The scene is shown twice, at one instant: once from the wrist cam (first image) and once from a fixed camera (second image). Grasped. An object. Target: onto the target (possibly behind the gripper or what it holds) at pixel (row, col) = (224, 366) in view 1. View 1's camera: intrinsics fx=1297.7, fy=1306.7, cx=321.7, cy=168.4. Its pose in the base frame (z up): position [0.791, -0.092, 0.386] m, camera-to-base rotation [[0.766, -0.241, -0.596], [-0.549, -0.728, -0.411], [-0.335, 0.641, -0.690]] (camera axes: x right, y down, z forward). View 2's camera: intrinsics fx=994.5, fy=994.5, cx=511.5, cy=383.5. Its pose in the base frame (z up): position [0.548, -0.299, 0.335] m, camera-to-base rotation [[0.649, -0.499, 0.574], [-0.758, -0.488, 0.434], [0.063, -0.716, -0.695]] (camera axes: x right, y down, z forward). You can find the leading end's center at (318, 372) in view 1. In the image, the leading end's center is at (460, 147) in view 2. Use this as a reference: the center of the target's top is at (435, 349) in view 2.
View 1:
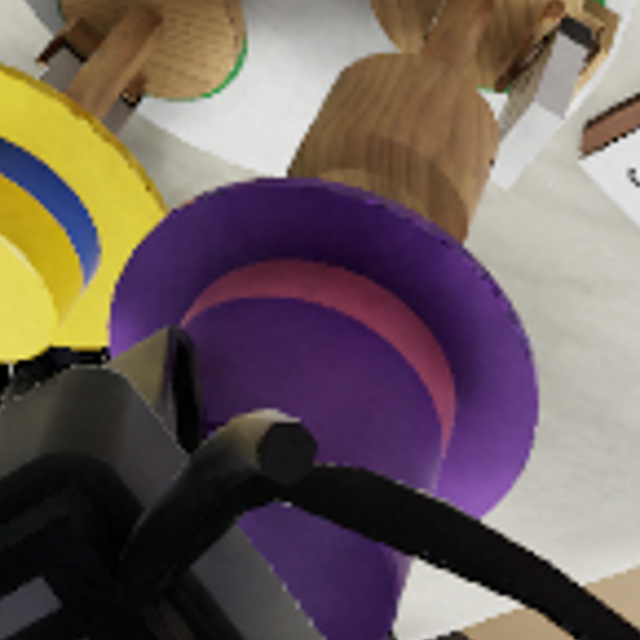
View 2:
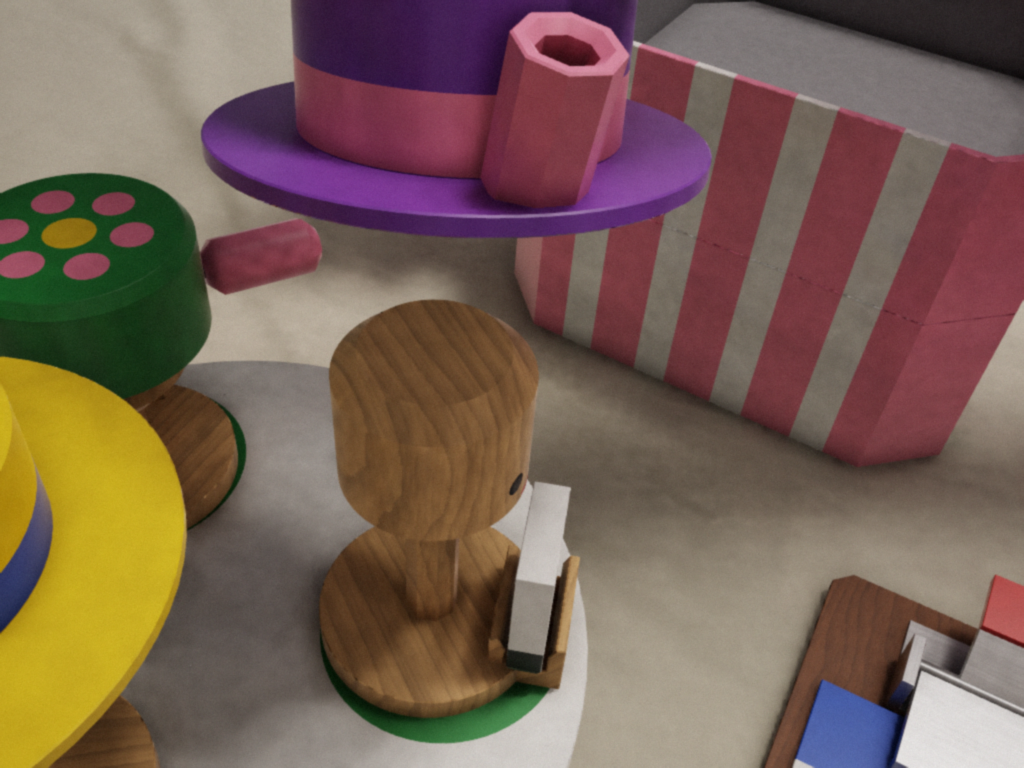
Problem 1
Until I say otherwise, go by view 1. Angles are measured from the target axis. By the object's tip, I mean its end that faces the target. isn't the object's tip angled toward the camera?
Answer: no
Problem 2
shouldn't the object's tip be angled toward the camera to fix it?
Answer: yes
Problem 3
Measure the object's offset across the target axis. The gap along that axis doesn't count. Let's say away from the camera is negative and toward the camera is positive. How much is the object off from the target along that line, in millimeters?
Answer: +3.5 mm
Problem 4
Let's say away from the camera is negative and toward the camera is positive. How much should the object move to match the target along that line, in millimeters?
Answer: -3.5 mm
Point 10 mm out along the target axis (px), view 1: (350, 260)
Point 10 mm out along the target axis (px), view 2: (435, 306)
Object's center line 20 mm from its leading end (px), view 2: (464, 10)
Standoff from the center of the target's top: 39.0 mm
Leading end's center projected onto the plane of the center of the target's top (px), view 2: (454, 337)
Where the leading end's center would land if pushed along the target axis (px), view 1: (386, 220)
